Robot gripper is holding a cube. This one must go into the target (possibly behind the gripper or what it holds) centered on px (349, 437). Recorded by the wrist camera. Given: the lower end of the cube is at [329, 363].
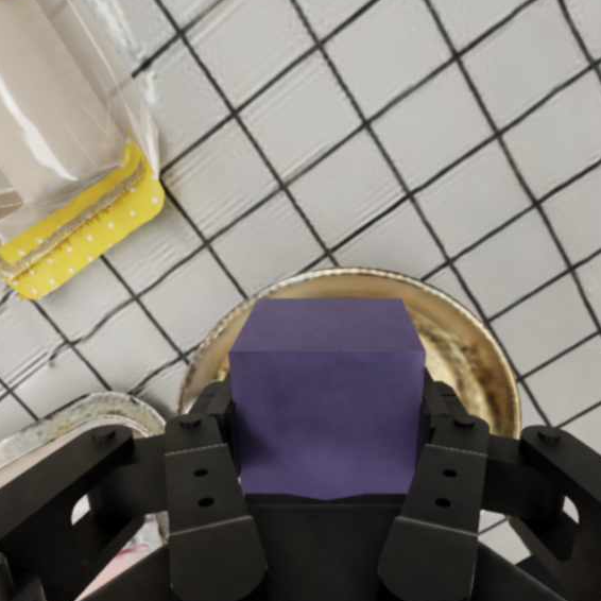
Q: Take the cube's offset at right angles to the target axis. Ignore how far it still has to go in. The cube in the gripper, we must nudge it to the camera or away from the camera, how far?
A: Away from the camera, 35.2 mm.

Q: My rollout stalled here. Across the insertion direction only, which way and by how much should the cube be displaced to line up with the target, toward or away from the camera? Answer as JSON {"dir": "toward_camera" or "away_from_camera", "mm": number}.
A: {"dir": "away_from_camera", "mm": 35.2}

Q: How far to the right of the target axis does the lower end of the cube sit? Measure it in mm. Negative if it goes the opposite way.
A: -7.7

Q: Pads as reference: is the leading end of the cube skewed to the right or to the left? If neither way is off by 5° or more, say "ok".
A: ok

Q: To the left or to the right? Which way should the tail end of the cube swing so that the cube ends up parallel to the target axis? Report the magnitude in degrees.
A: 1° left

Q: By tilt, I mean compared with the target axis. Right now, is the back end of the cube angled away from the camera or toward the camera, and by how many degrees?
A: Away from the camera, 4 degrees

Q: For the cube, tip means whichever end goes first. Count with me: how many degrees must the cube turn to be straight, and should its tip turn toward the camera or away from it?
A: 4 degrees, away from the camera.
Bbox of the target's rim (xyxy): [186, 278, 513, 565]
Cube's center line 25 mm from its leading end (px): [328, 393]
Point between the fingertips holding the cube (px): [329, 398]
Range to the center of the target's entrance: 20.0 cm
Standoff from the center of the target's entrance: 7.0 mm
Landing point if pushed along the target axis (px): [330, 357]
